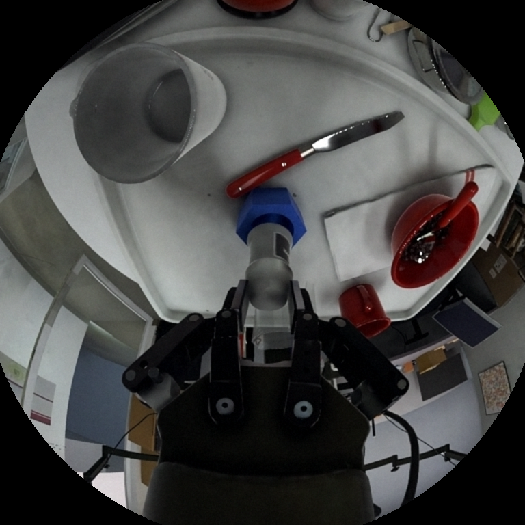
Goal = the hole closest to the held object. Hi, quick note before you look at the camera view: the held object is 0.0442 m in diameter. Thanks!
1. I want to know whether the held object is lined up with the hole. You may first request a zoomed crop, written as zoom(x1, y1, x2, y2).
zoom(200, 170, 350, 320)
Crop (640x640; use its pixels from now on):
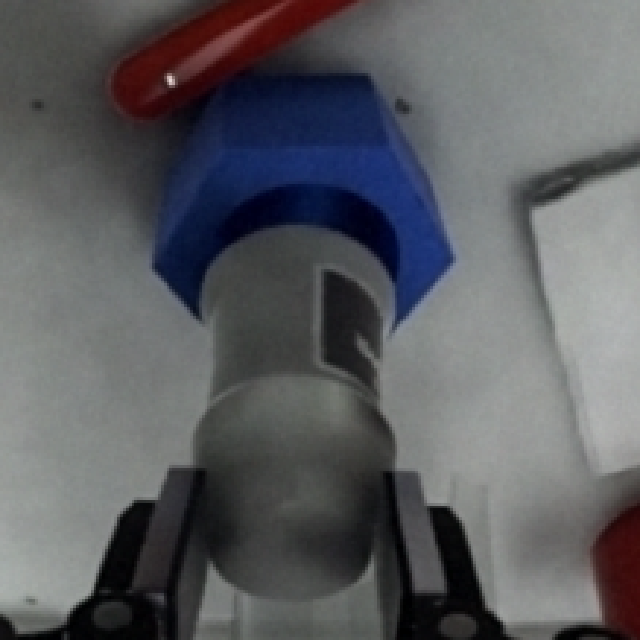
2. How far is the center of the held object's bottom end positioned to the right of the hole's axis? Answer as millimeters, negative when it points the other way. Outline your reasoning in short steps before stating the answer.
Leading end at (297, 303), hole at (304, 264)
Gap along the axis ≈ 9.0 mm
Pushed straight in, it lands at (295, 279)
Its miss has a component of 10.1 px left
Scale that way ≈ 4.26 px/mm
Offset = 10.1 / 4.26 = 2.4 mm
Final answer: -2.4
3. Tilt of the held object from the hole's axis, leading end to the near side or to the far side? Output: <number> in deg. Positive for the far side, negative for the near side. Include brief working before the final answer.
If it were straight, the held object would be seen about 41° from end-on
It's seen about 39° from end-on
Its tail end leans 41 - 39 = 2° to the near side, so its leading end points to the far side
Final answer: 2
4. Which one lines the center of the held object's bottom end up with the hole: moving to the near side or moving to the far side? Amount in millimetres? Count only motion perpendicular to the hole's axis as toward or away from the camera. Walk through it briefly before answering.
Leading end at (297, 303), hole at (304, 264)
Gap along the axis ≈ 9.0 mm
Pushed straight in, it lands at (295, 279)
Its miss has a component of 13.7 px to the far side
Scale that way ≈ 3.33 px/mm
Offset = 13.7 / 3.33 = 4.1 mm
Final answer: 4.1 mm to the near side
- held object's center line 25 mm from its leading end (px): (295, 380)
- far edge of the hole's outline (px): (310, 335)
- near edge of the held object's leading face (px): (290, 222)
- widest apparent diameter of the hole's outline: 192 px
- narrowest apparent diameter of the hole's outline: 151 px
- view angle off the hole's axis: 38°
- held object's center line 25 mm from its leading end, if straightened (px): (303, 382)
